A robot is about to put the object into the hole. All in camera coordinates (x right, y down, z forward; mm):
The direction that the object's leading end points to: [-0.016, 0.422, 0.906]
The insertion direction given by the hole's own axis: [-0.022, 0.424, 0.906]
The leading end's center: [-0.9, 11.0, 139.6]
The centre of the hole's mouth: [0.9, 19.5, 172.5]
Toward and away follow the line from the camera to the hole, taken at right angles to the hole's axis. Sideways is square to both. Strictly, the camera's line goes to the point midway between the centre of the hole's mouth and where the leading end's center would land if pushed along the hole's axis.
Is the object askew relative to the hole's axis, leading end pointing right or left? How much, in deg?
0 deg
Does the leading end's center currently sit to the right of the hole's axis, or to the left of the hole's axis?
Left
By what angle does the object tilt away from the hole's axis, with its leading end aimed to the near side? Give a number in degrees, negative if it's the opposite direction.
0
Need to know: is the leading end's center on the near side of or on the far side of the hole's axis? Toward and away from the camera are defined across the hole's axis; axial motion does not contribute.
Near side
